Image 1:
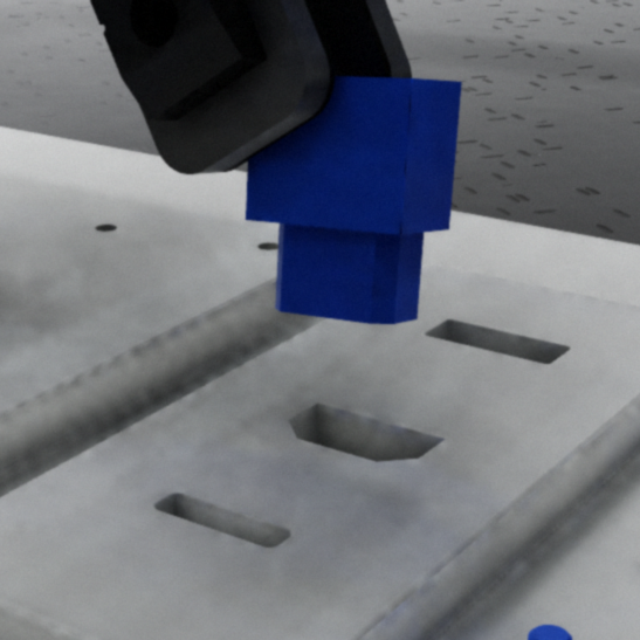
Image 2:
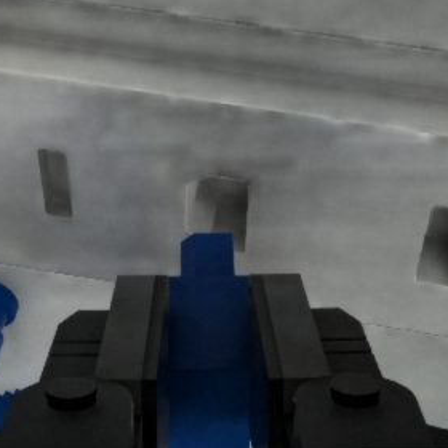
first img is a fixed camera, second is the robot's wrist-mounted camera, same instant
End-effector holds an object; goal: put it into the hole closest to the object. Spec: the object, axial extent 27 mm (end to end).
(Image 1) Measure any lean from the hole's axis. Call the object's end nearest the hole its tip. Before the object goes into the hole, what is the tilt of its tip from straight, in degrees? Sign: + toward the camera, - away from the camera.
+13°
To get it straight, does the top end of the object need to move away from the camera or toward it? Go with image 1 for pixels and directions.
Toward
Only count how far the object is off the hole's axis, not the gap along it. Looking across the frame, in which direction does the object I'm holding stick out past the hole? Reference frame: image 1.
To the left.
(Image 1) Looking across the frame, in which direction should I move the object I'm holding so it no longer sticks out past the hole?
To the right.
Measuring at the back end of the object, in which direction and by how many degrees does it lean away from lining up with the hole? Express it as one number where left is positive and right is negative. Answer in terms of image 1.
-2°
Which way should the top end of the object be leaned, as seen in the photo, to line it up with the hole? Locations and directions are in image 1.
Left
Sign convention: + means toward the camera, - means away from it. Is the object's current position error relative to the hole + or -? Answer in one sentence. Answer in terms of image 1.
The error is -.
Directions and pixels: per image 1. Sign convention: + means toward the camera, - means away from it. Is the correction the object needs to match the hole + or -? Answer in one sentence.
The correction is +.
